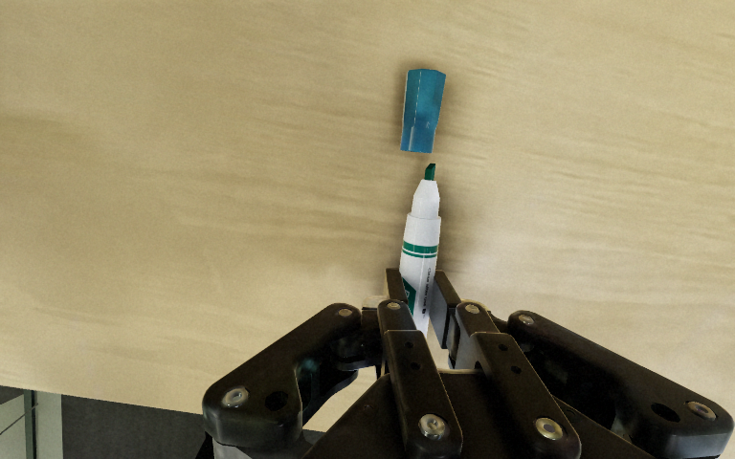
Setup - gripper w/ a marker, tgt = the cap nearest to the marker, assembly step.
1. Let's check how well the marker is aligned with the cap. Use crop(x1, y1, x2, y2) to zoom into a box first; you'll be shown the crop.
crop(370, 100, 490, 220)
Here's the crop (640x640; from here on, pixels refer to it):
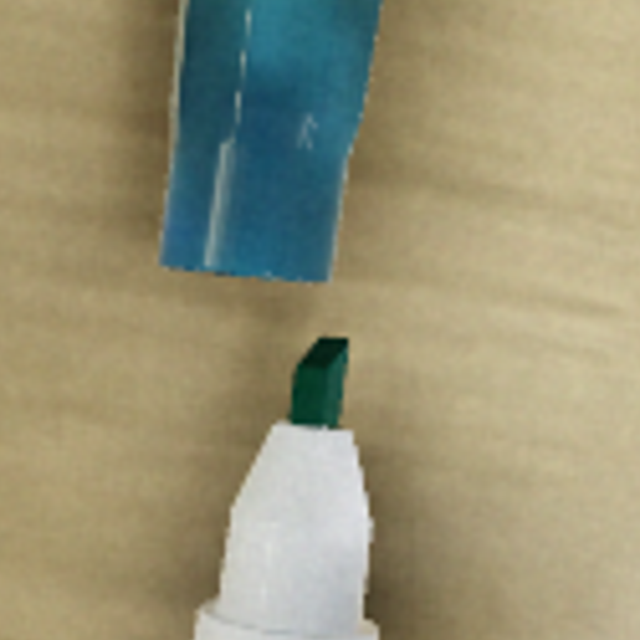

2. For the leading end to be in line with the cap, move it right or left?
left

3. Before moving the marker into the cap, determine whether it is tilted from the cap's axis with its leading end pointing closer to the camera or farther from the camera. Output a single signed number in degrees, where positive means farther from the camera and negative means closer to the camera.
-1

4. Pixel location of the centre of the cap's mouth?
x=243, y=276

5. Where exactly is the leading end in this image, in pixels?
x=329, y=336

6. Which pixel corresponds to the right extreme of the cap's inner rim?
x=321, y=283

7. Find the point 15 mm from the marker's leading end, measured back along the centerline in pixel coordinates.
x=306, y=510

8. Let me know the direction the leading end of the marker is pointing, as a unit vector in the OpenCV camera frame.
[0.09, -0.97, -0.25]

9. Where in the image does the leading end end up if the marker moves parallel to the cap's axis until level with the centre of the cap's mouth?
x=336, y=285

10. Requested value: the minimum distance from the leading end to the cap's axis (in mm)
8
